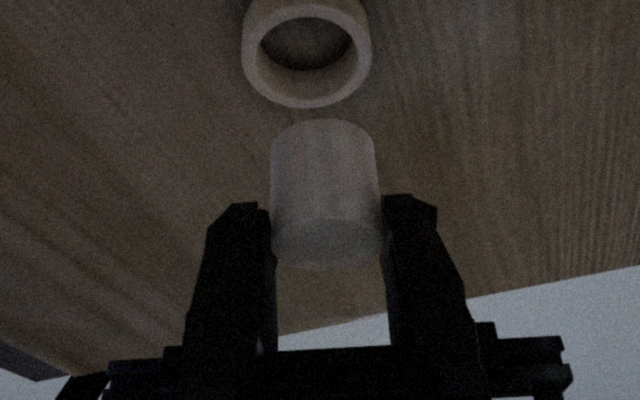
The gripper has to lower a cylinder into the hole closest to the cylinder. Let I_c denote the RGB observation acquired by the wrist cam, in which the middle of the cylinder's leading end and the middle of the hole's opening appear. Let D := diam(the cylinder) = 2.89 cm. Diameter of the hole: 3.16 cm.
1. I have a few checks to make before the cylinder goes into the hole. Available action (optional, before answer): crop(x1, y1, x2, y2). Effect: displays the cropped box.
crop(150, 0, 500, 350)
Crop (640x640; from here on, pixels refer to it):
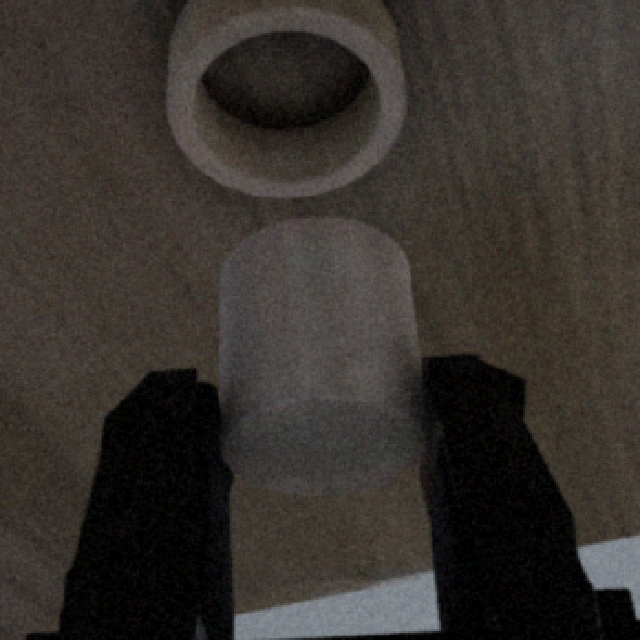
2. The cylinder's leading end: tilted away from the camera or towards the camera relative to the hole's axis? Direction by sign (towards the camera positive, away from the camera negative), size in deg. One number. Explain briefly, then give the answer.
Leading end at (315, 277)
30 mm back along its center line: (324, 450)
If it were straight, that would be at (325, 441)
The difference has a component of 9.5 px away from the camera
At about 3.96 px/mm, that's 9.5 / 3.96 = 2.4 mm
Its rear end leans asin(2.4 / 30) = 5° that way, so its leading end points towards the camera
=> 5
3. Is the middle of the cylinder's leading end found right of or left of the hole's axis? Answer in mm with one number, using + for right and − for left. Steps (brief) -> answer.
Leading end at (315, 277), hole at (287, 112)
Gap along the axis ≈ 35.2 mm
Pushed straight in, it lands at (305, 126)
Its miss has a component of 17.1 px right
Scale that way ≈ 5.81 px/mm
Offset = 17.1 / 5.81 = 2.9 mm
=> 2.9
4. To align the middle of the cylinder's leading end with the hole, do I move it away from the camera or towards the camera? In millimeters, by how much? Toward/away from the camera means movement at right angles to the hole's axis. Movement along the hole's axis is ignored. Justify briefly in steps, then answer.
Leading end at (315, 277), hole at (287, 112)
Gap along the axis ≈ 35.2 mm
Pushed straight in, it lands at (305, 126)
Its miss has a component of 14.7 px away from the camera
Scale that way ≈ 4.59 px/mm
Offset = 14.7 / 4.59 = 3.2 mm
=> Towards, 3.2 mm
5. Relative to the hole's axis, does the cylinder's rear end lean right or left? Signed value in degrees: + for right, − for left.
0
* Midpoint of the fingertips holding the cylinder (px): (321, 399)
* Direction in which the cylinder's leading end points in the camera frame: [-0.04, -0.84, 0.54]
